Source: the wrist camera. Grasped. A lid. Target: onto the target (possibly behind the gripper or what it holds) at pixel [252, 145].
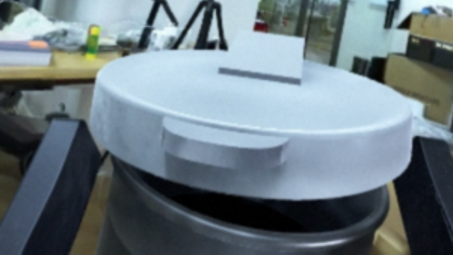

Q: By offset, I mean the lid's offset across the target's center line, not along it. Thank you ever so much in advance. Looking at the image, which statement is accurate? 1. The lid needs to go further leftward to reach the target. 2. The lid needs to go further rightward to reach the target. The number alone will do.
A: 2
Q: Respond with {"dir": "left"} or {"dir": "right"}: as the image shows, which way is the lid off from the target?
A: {"dir": "left"}
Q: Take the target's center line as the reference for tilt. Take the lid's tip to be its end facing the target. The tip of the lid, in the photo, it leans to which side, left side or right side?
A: right
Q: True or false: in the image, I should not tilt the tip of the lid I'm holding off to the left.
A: False
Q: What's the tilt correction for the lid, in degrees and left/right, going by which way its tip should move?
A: 5° left
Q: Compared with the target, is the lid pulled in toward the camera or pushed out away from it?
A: Pulled in
